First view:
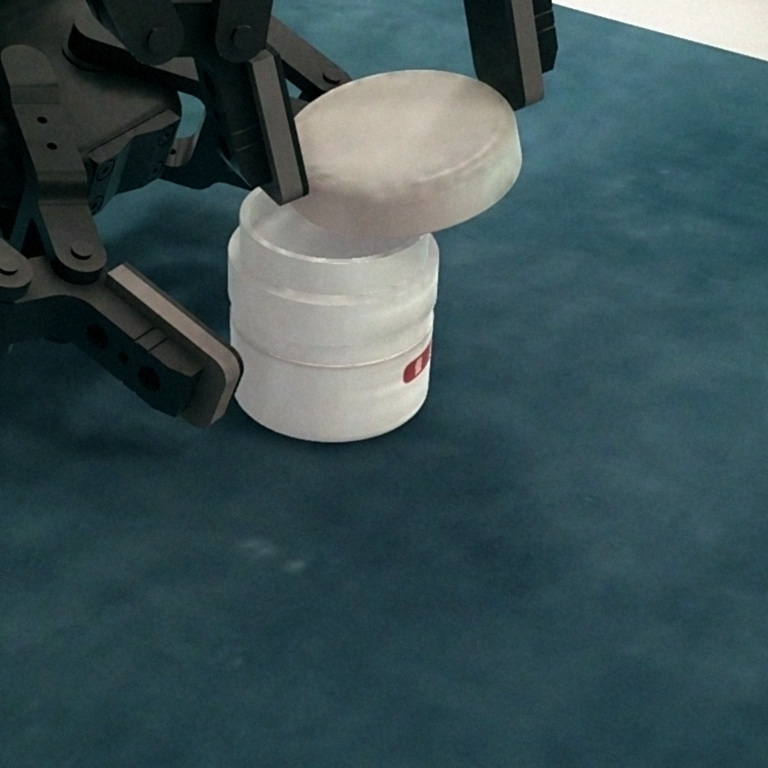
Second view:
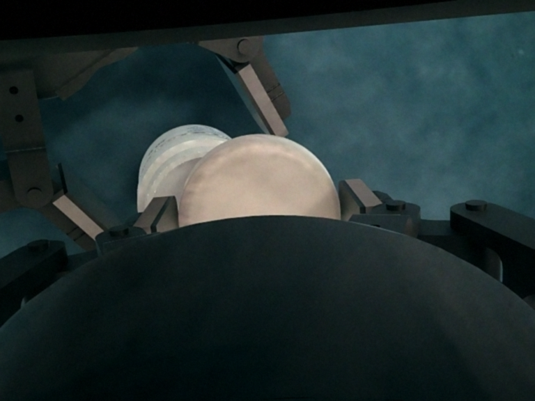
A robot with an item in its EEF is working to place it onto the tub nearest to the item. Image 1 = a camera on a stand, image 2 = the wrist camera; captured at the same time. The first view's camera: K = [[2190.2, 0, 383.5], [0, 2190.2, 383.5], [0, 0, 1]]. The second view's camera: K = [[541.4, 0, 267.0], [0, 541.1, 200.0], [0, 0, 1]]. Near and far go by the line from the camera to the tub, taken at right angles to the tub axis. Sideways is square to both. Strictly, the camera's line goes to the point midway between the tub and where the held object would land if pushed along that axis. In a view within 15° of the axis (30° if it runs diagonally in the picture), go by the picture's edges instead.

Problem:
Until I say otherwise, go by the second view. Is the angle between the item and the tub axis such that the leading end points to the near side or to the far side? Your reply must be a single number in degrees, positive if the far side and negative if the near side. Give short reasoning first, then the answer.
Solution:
Leading end at (259, 211)
10 mm back along its center line: (260, 221)
If it were straight, that would be at (265, 220)
The difference has a component of 2.2 px to the near side
At about 2.75 px/mm, that's 2.2 / 2.75 = 0.8 mm
Its tail end leans asin(0.8 / 10) = 5° that way, so its leading end points to the far side
Answer: 5
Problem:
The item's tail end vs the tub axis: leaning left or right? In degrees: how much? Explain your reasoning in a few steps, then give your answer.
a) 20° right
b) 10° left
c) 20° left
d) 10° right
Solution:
Leading end at (259, 211)
10 mm back along its center line: (260, 221)
If it were straight, that would be at (265, 220)
The difference has a component of 5.0 px left
At about 2.98 px/mm, that's 5.0 / 2.98 = 1.7 mm
Its tail end leans asin(1.7 / 10) = 10° that way, so its leading end points right
Answer: b
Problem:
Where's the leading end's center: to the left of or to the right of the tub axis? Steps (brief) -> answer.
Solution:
Leading end at (259, 211), tub at (207, 211)
Gap along the axis ≈ 7.7 mm
Pushed straight on, it lands at (254, 204)
Its miss has a component of 44.4 px right
Scale that way ≈ 2.76 px/mm
Offset = 44.4 / 2.76 = 16.1 mm
Answer: right
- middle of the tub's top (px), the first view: (334, 214)
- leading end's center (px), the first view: (403, 171)
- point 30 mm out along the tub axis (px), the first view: (338, 97)
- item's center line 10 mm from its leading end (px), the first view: (397, 134)
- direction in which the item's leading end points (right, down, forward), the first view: [0.13, 0.78, 0.61]
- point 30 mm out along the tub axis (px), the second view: (219, 241)
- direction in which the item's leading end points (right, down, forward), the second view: [-0.04, -0.30, 0.95]
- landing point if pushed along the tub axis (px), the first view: (401, 200)
